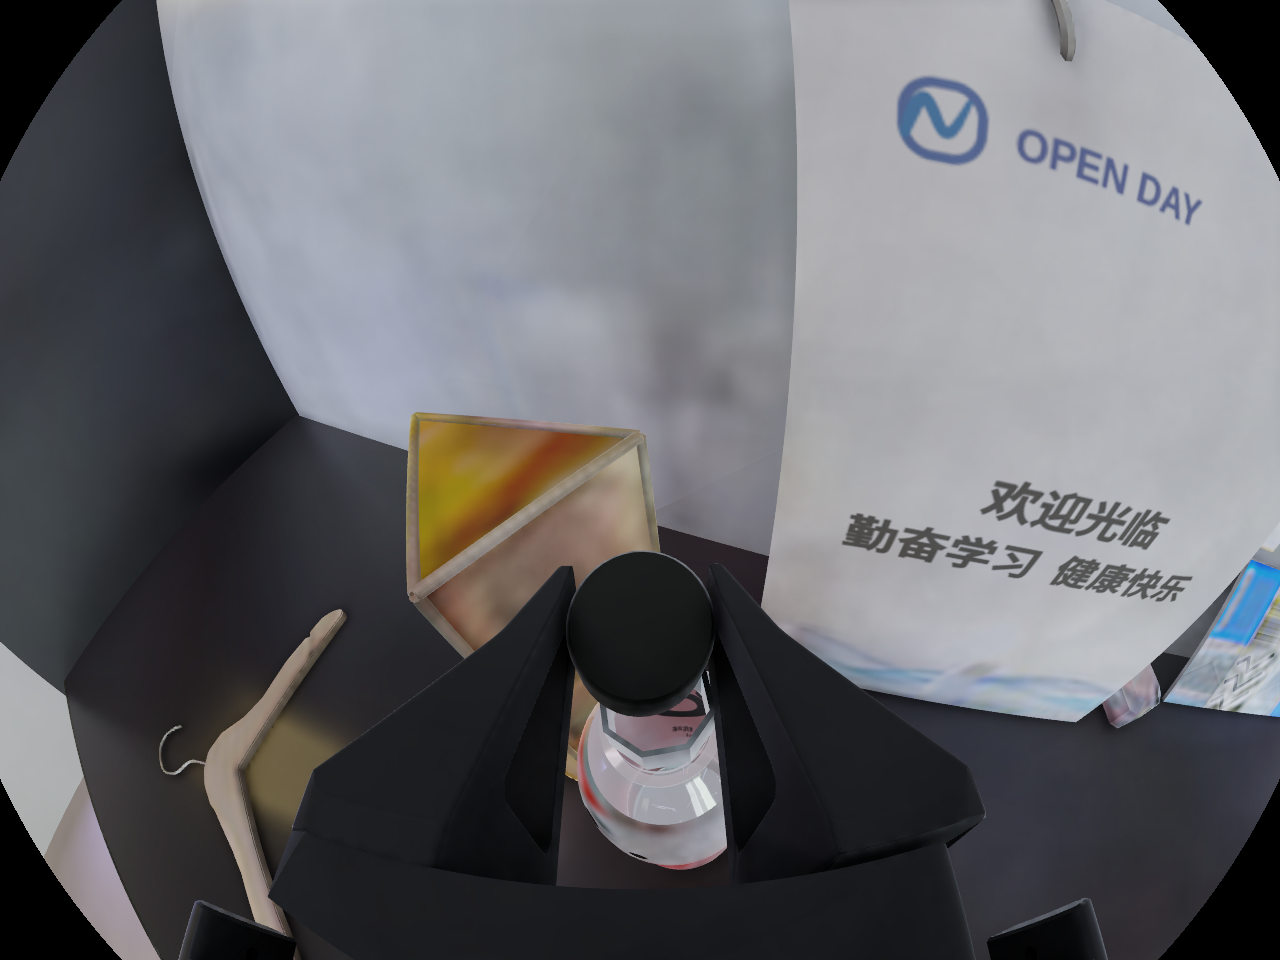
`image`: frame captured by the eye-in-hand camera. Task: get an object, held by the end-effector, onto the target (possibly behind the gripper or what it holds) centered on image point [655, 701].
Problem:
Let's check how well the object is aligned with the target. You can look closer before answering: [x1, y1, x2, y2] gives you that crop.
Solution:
[540, 490, 850, 800]
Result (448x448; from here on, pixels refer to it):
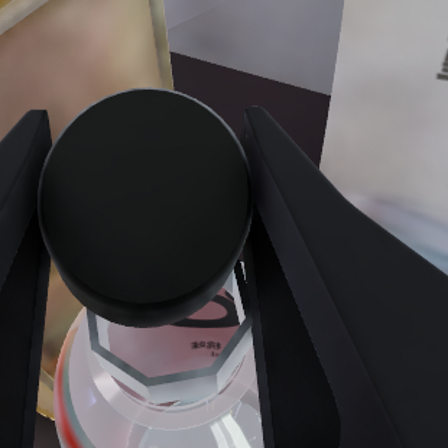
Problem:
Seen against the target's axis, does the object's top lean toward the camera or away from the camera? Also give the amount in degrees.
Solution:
14° toward
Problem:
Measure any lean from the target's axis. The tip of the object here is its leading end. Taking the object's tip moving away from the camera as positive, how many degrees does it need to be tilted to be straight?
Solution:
-14°
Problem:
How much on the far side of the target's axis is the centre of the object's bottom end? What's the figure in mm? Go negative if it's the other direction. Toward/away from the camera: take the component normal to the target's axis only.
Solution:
11
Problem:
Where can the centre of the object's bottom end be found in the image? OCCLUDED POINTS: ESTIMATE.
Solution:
(146, 223)
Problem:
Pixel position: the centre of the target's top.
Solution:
(167, 305)
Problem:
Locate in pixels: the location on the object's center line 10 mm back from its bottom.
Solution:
(146, 206)
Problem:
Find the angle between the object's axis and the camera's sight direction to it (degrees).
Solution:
14
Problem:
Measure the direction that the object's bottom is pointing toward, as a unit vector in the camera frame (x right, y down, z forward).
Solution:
[0.00, 0.55, 0.84]
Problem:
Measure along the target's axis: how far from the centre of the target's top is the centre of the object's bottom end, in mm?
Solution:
8 mm
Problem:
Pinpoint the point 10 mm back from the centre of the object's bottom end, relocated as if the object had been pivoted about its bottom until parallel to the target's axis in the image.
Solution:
(138, 192)
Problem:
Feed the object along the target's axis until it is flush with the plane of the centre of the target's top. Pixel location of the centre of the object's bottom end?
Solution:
(151, 244)
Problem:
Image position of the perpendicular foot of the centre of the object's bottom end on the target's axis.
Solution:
(162, 287)
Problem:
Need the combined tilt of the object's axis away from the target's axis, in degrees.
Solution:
15
